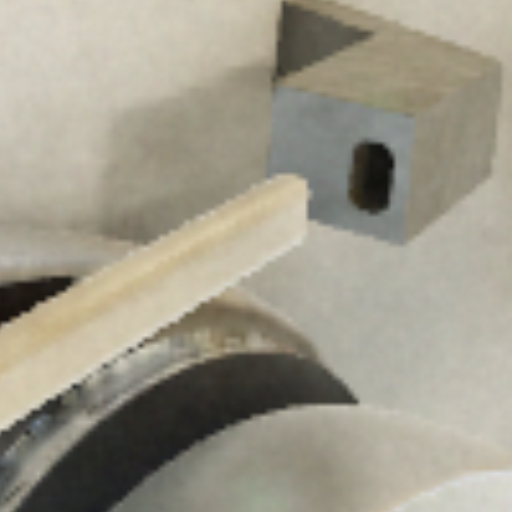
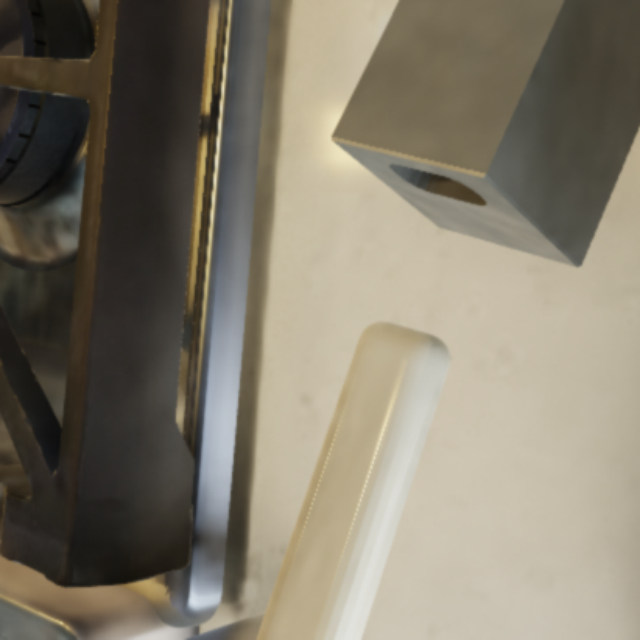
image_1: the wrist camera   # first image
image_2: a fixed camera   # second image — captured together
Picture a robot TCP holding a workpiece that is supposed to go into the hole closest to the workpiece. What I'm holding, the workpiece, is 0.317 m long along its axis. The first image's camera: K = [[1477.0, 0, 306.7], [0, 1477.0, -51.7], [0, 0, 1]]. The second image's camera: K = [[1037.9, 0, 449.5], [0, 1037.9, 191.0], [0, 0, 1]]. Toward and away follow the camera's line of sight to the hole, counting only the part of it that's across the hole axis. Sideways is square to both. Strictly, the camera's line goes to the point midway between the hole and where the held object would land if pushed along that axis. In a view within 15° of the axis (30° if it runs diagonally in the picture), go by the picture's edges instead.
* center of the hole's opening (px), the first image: [371, 177]
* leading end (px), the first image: [297, 203]
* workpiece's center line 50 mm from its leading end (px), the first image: [139, 293]
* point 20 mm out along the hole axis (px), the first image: [330, 204]
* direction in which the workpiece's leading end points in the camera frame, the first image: [0.56, -0.18, 0.81]
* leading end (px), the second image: [411, 328]
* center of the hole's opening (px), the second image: [437, 184]
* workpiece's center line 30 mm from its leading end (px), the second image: [349, 525]
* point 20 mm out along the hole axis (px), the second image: [381, 304]
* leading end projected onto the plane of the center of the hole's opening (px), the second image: [467, 206]
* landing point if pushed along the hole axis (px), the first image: [341, 176]

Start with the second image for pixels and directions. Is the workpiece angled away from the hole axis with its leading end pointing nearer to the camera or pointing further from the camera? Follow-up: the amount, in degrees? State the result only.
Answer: nearer, 3.3°

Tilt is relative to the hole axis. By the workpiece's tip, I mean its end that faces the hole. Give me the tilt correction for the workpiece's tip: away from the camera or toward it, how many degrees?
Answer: Away from the camera, 3.3°

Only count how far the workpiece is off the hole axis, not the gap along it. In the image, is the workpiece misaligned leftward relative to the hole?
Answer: No

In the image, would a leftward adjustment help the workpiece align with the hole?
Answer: Yes

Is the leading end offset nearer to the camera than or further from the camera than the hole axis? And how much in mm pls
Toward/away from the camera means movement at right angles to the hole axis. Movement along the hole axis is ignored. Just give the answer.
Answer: further, 4.8 mm

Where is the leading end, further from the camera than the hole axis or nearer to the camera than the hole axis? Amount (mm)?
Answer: further, 4.8 mm

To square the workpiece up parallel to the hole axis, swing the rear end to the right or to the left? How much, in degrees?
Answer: left, 7.0°

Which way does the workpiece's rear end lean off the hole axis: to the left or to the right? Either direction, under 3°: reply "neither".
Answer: right
